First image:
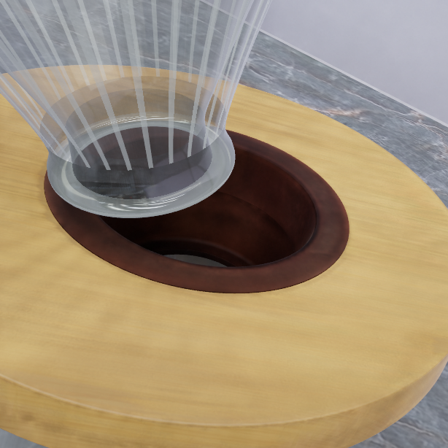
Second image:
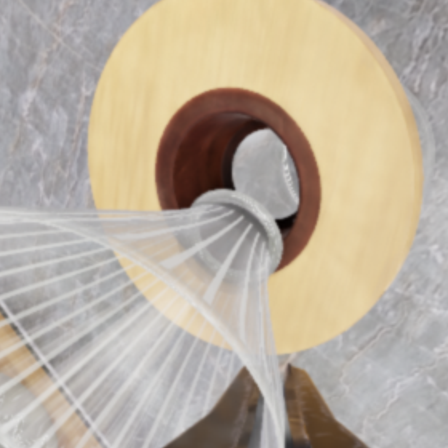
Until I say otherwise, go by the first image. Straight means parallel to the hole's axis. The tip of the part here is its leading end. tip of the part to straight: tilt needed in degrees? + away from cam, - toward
-5°

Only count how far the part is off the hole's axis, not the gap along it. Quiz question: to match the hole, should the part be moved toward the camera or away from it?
Away from it

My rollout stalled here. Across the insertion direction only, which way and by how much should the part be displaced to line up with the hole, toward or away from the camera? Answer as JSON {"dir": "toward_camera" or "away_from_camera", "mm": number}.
{"dir": "away_from_camera", "mm": 6.9}

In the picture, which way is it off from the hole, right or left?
left

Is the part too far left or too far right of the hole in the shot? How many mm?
Left, 12.6 mm

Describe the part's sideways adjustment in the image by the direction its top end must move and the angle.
Right, 14°
